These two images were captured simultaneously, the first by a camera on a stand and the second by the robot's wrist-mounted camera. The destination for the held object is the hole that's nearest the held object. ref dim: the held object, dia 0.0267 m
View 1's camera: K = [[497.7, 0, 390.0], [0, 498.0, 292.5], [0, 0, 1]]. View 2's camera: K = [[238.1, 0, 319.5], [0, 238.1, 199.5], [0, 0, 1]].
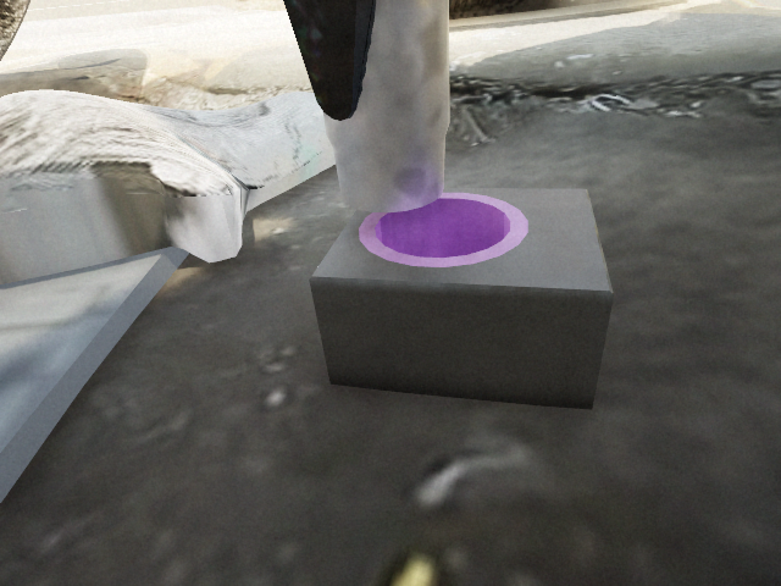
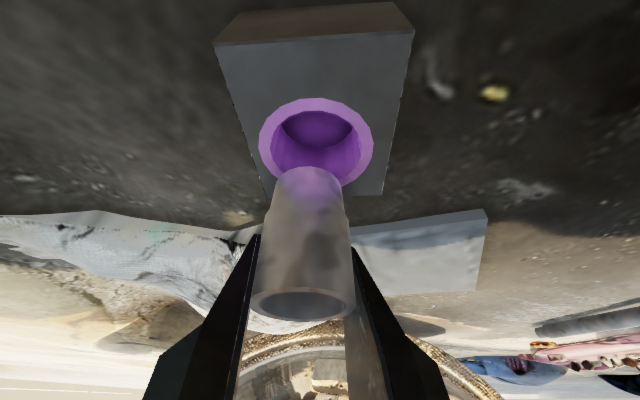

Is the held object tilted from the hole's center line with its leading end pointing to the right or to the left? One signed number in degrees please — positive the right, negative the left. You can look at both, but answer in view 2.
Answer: -1

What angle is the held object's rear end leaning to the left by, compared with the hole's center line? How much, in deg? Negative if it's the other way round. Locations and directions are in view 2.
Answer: -1

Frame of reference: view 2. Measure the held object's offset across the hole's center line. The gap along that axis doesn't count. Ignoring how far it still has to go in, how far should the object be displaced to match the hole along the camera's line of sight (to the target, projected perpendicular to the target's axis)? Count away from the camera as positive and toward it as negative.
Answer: -12.3 mm

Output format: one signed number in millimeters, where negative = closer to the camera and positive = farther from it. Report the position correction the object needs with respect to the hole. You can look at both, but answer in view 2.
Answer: -12.3

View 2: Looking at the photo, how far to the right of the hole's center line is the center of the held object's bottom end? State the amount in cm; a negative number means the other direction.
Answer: -0.18

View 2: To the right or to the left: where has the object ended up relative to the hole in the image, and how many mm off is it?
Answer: To the left, 1.8 mm

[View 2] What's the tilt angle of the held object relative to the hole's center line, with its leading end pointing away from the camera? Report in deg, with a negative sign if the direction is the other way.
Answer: 1
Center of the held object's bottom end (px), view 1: [392, 190]
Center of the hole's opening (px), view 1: [441, 224]
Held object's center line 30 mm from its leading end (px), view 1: [381, 50]
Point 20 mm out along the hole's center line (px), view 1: [439, 137]
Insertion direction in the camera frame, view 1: [0.09, 0.83, 0.54]
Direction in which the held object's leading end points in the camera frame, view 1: [0.07, 0.83, 0.56]
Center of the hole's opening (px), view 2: [315, 152]
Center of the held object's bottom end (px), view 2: [308, 191]
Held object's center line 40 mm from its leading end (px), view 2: [302, 307]
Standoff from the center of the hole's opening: 0.68 cm
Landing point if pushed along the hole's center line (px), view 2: [309, 178]
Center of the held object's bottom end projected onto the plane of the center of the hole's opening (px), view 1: [394, 217]
